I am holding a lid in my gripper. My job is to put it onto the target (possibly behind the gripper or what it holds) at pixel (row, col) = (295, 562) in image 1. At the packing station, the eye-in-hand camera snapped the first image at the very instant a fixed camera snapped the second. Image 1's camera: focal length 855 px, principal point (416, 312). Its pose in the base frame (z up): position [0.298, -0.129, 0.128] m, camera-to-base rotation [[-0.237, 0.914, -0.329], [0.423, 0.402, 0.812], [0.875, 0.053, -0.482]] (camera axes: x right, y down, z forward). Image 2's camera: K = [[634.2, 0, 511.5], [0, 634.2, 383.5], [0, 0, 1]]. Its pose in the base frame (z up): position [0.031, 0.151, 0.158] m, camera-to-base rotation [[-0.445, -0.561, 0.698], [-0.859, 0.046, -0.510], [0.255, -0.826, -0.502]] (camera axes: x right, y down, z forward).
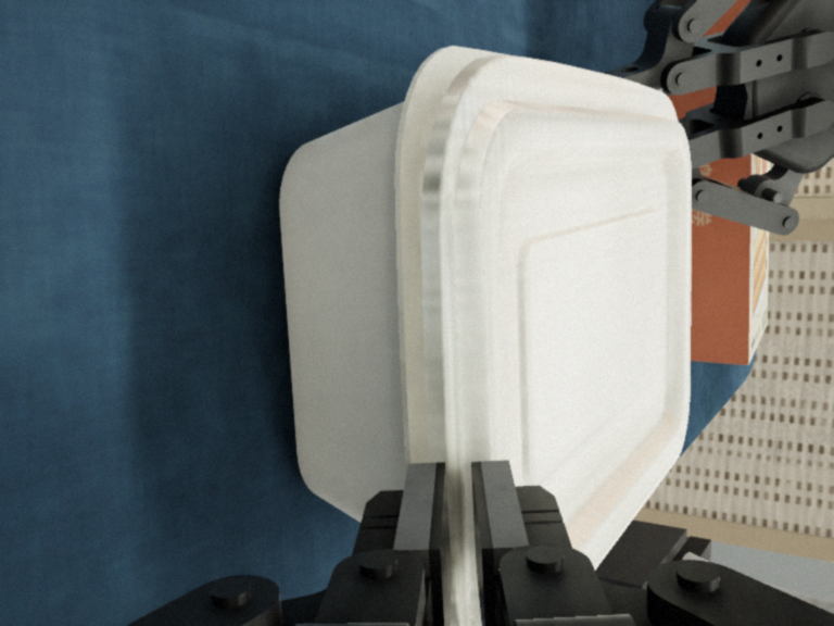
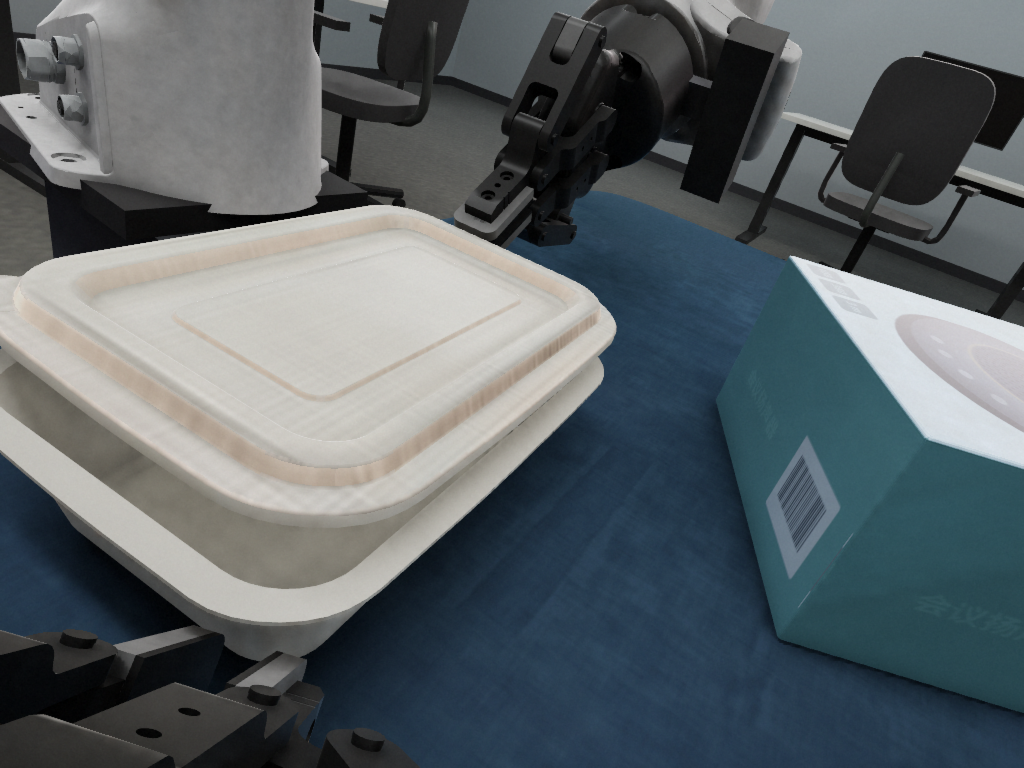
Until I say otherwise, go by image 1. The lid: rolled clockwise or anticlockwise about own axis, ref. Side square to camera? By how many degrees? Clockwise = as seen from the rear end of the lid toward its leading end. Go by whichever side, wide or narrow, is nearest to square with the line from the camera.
Anticlockwise, 11°
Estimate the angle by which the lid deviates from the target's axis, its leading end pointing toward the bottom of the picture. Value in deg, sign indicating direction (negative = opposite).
0
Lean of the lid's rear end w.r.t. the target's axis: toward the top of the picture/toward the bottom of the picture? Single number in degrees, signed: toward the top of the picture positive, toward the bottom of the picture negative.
0
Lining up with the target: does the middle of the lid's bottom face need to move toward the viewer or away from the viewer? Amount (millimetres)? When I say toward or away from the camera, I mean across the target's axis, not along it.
Away, 11 mm
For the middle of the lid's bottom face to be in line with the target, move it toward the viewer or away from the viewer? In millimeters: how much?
Away, 11 mm
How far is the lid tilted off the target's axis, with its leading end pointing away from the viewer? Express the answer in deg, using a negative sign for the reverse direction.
1
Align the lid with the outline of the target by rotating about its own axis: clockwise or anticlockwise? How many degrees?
0°
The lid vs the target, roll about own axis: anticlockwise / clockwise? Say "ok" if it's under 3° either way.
ok
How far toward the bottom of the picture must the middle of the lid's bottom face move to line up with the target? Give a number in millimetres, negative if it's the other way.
-7
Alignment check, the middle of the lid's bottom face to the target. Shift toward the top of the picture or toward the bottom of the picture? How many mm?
Up, 7 mm
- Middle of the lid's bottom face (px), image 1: (592, 322)
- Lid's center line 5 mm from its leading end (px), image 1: (610, 323)
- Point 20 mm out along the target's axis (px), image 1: (631, 298)
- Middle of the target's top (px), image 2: (359, 364)
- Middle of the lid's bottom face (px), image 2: (376, 314)
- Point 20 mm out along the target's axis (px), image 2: (367, 310)
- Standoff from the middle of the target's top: 13 mm
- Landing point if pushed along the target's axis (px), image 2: (371, 347)
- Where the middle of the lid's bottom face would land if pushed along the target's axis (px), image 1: (548, 319)
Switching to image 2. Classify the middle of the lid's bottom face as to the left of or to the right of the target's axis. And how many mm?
Right, 3 mm
